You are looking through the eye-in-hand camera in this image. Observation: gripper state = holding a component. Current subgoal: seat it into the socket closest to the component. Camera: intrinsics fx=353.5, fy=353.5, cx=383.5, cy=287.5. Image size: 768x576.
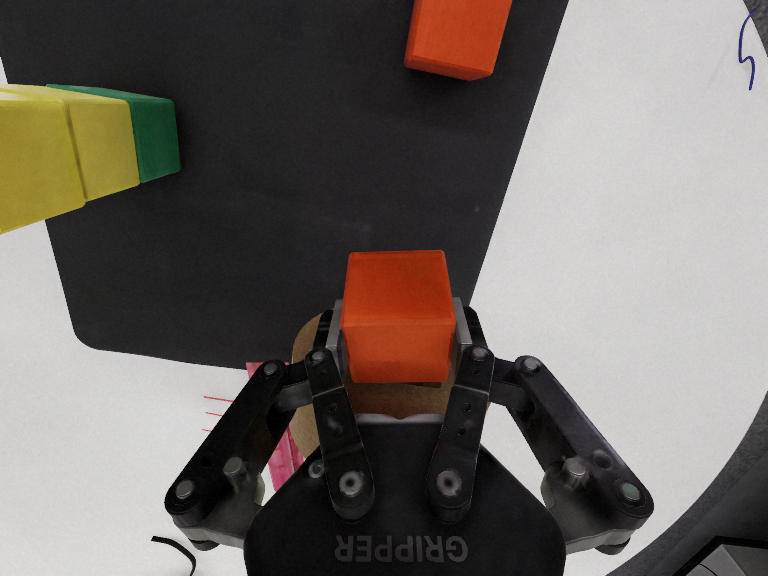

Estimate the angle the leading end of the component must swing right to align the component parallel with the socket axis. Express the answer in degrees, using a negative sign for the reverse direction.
-9
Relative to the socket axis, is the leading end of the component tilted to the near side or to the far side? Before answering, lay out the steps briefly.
If it were straight, the component would be seen about 55° from end-on
It's seen about 36° from end-on
Its back end leans 55 - 36 = 19° to the near side, so its leading end points to the far side
Final answer: Far side
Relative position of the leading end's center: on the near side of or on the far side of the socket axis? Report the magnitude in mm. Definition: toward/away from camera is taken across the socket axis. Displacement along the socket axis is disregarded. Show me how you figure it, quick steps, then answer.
Leading end at (398, 345), socket at (395, 353)
Gap along the axis ≈ 12.2 mm
Pushed straight in, it lands at (394, 361)
Its miss has a component of 7.6 px to the near side
Scale that way ≈ 1.03 px/mm
Offset = 7.6 / 1.03 = 7.4 mm
Final answer: Near side, 7.4 mm
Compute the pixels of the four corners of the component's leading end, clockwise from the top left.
(358, 313), (438, 311), (447, 383), (352, 384)
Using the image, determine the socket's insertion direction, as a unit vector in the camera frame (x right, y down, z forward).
[-0.18, 0.88, 0.45]
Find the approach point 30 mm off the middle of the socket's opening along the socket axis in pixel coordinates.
(405, 311)
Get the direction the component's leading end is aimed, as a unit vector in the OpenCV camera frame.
[0.05, 0.71, 0.70]
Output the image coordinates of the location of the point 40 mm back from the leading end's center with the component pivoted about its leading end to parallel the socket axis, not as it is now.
(413, 283)
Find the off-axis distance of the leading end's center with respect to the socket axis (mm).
7.5 mm
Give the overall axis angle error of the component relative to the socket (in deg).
22°
